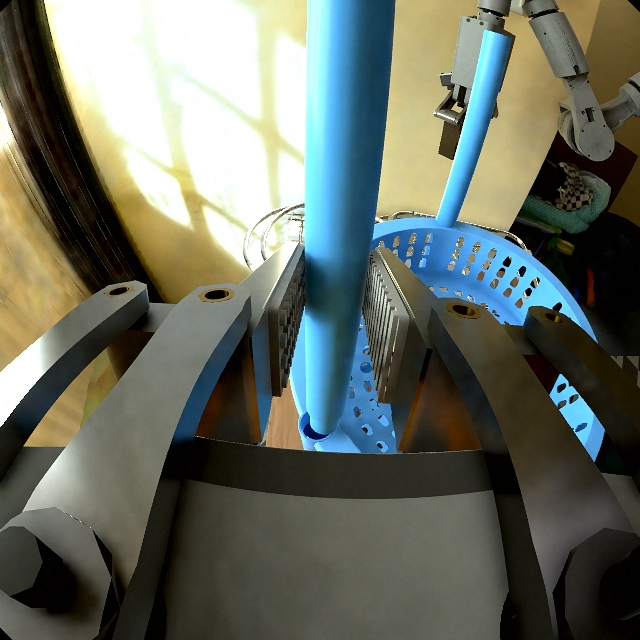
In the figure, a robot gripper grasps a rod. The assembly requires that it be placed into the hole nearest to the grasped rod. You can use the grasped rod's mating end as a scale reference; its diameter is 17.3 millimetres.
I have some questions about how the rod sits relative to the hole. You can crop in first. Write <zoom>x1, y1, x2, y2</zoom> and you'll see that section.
<zoom>290, 370, 410, 490</zoom>
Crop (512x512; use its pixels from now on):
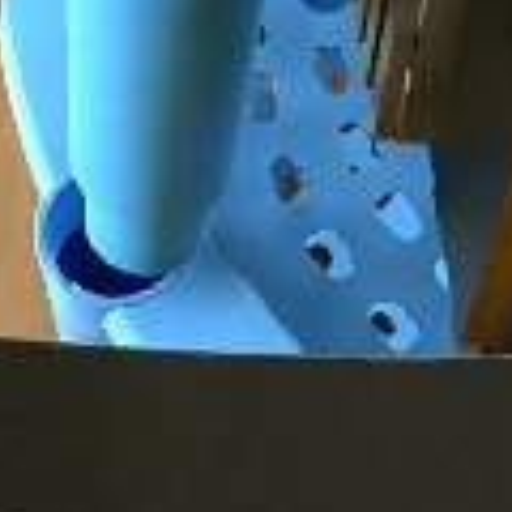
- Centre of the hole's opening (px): [114, 231]
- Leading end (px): [147, 223]
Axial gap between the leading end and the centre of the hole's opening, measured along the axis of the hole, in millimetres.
Unclear from nearly end-on: about 0 to 19 mm. A side view would help.
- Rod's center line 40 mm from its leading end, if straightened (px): [156, 129]
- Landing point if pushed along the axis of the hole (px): [146, 231]
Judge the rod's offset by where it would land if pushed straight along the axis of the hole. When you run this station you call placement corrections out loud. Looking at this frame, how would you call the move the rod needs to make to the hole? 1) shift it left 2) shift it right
1
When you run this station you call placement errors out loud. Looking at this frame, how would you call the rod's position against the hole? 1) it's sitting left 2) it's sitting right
2
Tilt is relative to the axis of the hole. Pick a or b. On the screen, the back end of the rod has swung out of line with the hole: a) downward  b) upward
b
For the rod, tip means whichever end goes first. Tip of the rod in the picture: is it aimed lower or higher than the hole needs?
lower
